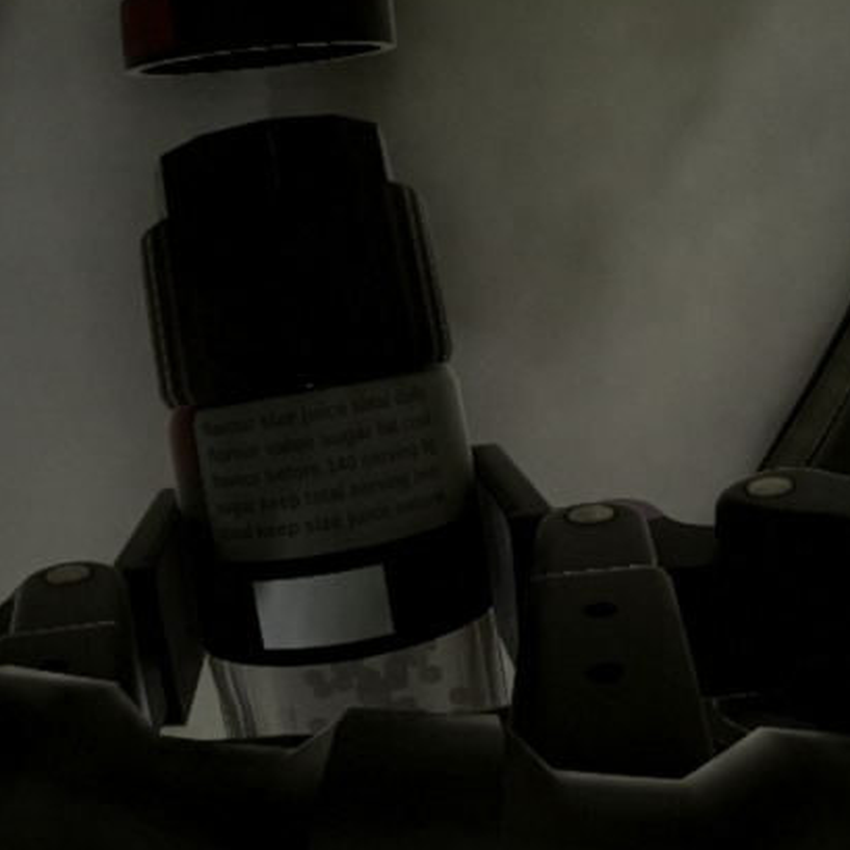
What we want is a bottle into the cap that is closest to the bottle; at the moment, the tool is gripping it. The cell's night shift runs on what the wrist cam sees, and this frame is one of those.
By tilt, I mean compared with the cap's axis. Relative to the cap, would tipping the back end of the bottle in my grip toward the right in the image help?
No

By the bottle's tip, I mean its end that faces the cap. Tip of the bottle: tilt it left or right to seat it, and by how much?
Right by 3°

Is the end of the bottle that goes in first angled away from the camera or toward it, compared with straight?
away

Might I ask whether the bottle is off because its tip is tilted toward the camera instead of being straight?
No

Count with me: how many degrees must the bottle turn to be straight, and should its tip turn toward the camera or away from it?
19 degrees, toward the camera.
